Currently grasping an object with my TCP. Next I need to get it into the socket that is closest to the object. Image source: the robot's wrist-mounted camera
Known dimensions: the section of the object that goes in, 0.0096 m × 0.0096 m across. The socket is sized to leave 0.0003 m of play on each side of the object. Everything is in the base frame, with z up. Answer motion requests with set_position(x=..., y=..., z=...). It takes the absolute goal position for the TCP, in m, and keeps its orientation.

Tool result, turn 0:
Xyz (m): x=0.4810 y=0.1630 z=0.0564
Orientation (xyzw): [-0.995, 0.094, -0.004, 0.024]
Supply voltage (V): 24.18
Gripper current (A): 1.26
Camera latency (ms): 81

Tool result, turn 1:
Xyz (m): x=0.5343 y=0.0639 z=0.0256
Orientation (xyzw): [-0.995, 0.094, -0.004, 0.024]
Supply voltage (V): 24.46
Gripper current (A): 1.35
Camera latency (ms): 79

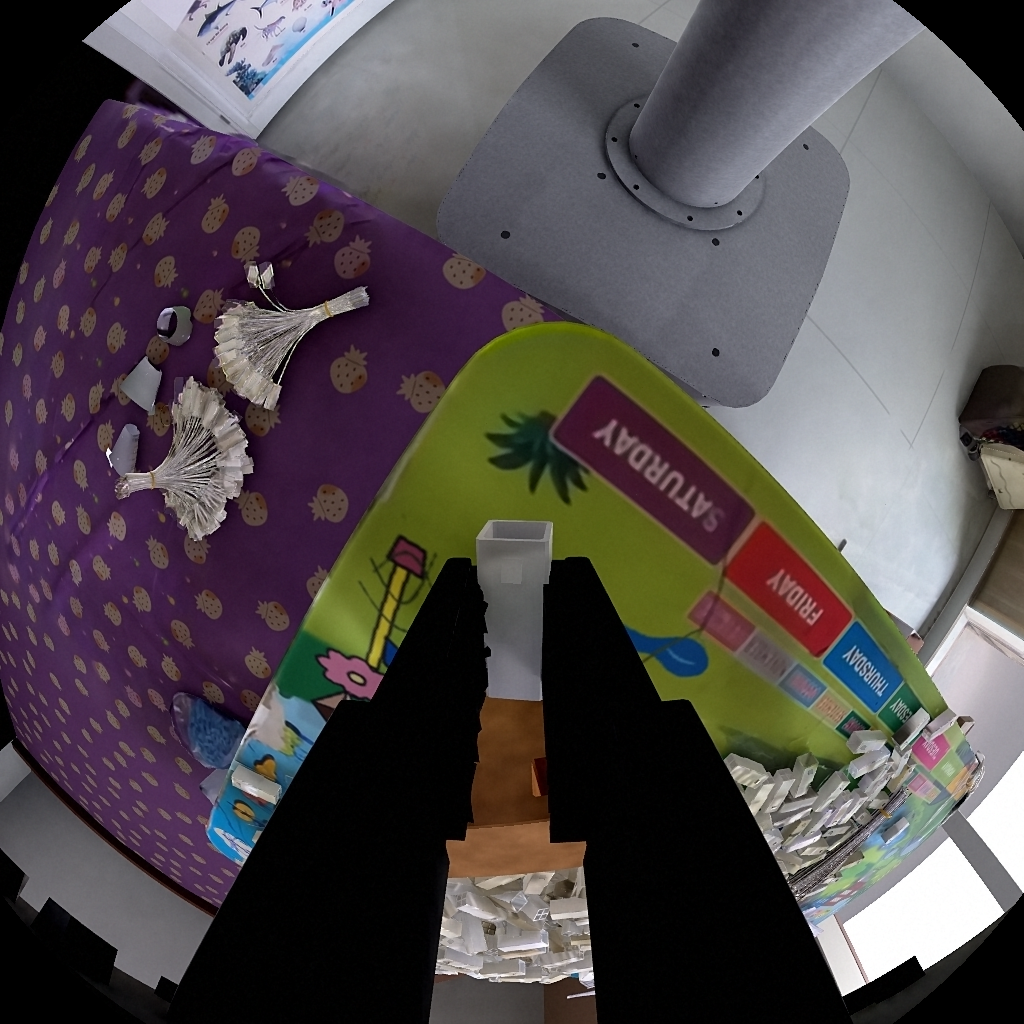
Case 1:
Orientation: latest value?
[-0.995, 0.094, -0.004, 0.024]
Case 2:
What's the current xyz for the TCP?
x=0.5343 y=0.0639 z=0.0256
